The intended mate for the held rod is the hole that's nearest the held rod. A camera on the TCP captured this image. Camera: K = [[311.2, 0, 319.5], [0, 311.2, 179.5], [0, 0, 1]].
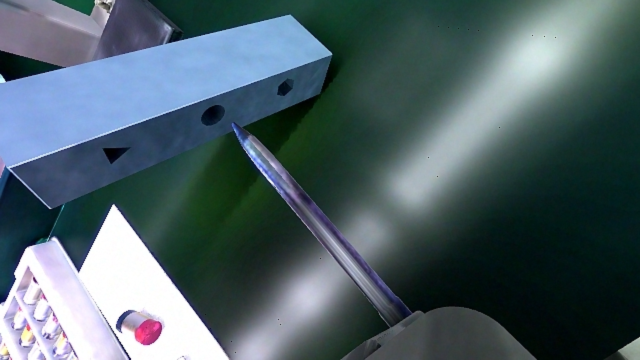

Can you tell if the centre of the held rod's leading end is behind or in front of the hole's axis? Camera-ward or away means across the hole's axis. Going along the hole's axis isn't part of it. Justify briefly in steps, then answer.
Leading end at (233, 123), hole at (213, 115)
Gap along the axis ≈ 9.1 mm
Pushed straight in, it lands at (222, 111)
Its miss has a component of 2.0 px away from the viewer
Scale that way ≈ 1.36 px/mm
Offset = 2.0 / 1.36 = 1.5 mm
Answer: Behind
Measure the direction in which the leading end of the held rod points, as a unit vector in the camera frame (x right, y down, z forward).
[-0.64, -0.71, 0.29]
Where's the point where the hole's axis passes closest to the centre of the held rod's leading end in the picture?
(224, 128)
